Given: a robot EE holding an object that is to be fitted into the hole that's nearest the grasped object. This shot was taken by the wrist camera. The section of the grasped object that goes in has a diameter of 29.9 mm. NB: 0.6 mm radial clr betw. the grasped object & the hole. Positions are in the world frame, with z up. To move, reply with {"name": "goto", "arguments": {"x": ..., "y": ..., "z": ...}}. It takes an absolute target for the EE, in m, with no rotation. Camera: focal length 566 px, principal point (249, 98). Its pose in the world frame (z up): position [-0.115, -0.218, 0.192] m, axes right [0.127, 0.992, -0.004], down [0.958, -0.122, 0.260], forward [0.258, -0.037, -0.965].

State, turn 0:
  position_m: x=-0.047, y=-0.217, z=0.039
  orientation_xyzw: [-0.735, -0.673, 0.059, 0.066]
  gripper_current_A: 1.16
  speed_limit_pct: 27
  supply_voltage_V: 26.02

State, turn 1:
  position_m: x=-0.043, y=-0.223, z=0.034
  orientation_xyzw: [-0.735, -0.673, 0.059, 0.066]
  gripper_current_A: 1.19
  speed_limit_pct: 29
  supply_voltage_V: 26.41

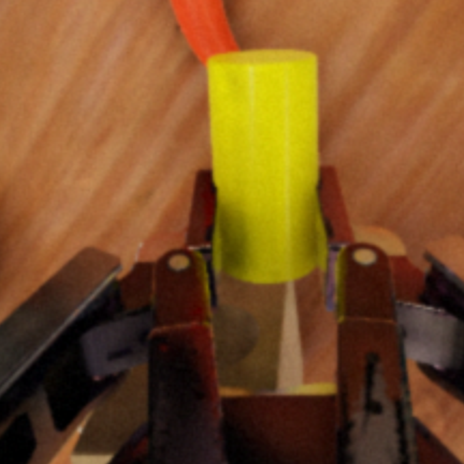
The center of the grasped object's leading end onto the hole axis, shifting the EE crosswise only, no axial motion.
{"name": "goto", "arguments": {"x": -0.043, "y": -0.244, "z": 0.037}}
